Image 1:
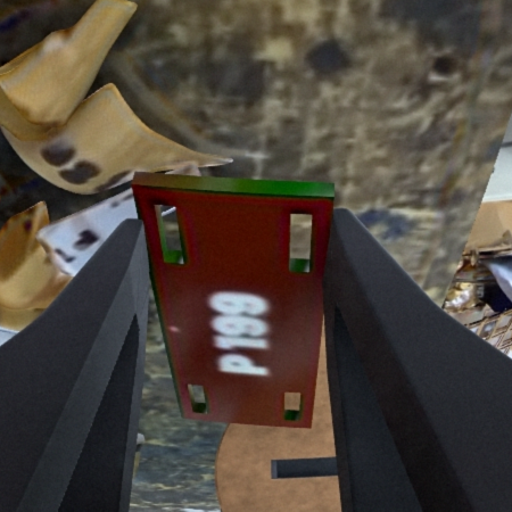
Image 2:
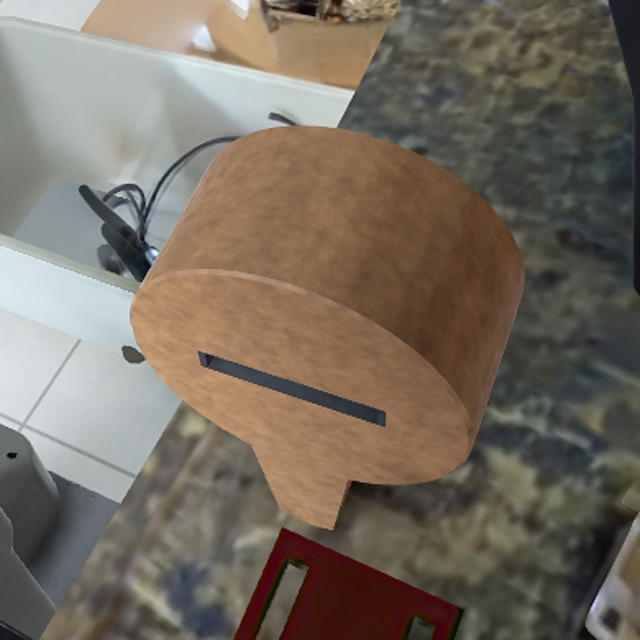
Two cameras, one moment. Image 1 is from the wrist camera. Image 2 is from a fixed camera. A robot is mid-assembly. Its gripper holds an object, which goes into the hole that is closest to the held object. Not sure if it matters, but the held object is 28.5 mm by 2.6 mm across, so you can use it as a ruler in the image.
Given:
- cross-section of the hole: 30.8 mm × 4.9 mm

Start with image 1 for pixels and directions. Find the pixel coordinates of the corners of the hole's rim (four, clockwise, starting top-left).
(276, 460), (402, 451), (404, 469), (277, 478)
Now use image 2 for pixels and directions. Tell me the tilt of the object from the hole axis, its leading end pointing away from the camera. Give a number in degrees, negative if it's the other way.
0
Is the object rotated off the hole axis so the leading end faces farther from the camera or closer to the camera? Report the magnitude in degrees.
0 degrees
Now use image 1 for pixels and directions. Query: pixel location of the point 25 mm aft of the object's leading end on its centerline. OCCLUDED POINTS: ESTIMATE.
(243, 368)
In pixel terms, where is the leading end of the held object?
(246, 419)
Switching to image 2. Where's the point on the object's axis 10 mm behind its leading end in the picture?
(346, 630)
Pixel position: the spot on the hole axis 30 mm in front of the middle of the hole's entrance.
(217, 545)
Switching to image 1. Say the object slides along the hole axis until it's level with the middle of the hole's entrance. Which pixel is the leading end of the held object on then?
(250, 455)
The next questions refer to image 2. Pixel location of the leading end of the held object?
(369, 569)
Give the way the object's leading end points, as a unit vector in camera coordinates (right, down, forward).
[0.46, -0.75, 0.47]
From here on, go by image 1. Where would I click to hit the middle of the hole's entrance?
(340, 465)
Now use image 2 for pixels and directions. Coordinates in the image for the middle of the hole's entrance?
(288, 387)
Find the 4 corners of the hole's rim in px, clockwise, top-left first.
(204, 353), (377, 409), (377, 424), (207, 367)
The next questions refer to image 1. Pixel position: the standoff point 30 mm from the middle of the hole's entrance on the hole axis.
(349, 418)
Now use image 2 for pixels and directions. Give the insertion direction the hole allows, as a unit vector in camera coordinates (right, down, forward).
[0.45, -0.75, 0.48]
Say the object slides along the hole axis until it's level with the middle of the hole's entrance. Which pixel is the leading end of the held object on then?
(415, 441)
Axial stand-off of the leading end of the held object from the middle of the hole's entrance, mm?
23.1 mm
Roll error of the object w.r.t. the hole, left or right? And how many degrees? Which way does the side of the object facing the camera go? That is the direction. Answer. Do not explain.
6 degrees right
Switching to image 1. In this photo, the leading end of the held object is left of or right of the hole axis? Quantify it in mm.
22.0 mm left
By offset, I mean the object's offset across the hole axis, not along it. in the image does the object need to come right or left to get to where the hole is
right
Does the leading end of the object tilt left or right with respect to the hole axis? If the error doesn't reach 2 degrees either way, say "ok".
ok
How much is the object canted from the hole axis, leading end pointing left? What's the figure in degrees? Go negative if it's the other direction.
1
